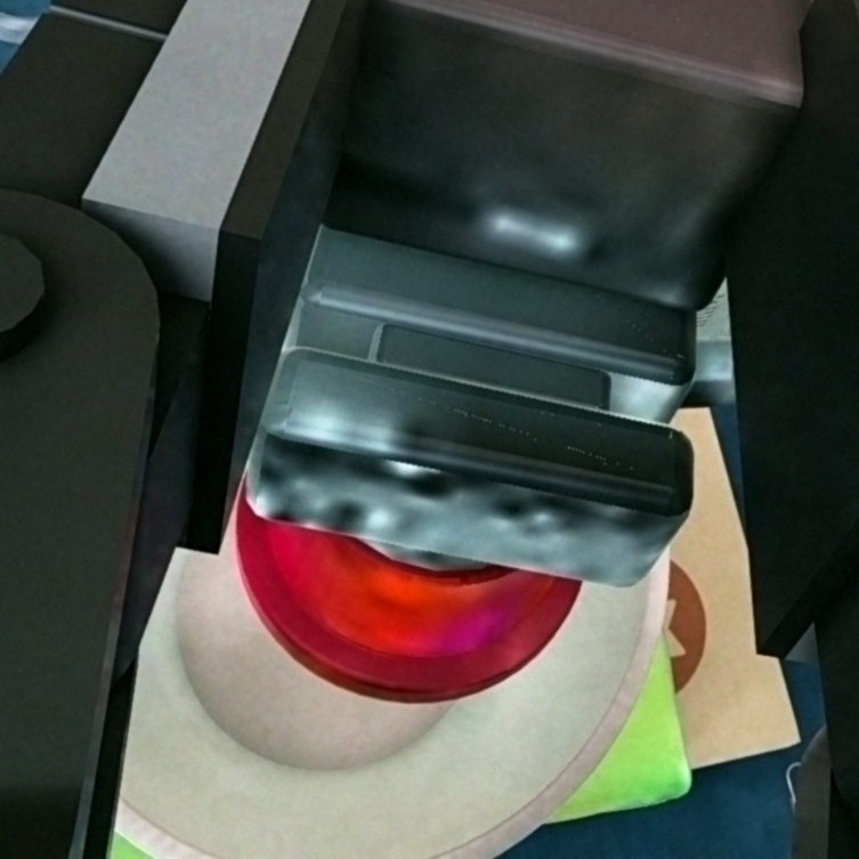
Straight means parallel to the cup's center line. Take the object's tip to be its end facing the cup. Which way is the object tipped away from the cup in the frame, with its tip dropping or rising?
dropping
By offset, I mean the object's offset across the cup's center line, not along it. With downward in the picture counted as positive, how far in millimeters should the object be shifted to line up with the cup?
-1.0 mm
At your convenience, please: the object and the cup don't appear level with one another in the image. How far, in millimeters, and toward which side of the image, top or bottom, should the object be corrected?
Toward the top, 1.0 mm
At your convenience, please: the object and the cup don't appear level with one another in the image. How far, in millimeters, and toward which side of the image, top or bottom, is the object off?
Toward the bottom, 1.0 mm
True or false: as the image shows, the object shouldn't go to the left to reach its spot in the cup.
False
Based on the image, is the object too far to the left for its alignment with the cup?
No
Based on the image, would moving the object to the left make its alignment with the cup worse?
No
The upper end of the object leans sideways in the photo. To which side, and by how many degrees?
Right, 4.8°
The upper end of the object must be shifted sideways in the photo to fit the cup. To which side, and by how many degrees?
Left, 4.8°
